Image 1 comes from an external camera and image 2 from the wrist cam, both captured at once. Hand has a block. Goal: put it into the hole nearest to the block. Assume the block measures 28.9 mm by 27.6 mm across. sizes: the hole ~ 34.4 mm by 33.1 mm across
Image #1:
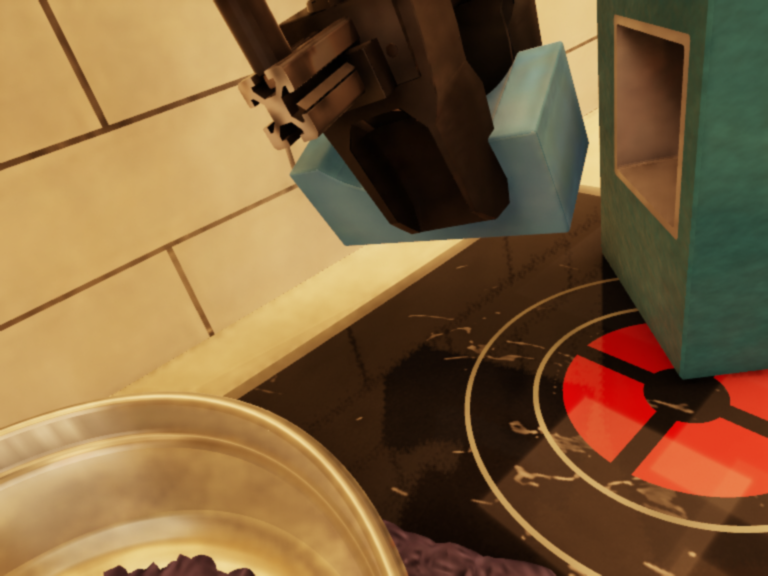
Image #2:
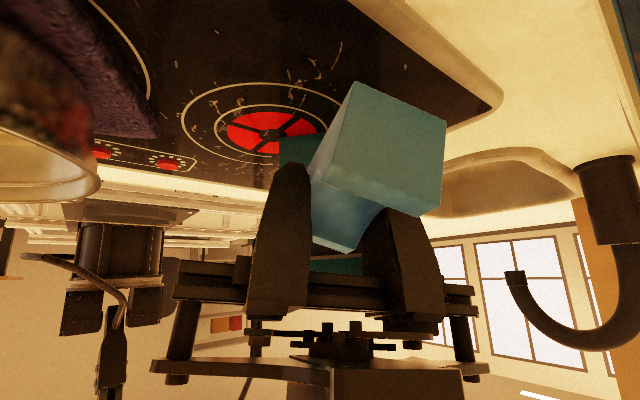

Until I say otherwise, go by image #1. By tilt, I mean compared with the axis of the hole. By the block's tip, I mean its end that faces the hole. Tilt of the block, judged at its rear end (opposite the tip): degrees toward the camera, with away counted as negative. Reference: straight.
-27°
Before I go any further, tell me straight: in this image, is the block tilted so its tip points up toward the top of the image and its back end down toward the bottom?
No
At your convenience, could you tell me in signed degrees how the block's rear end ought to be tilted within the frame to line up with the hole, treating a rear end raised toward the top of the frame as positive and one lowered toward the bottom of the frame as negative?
-2°
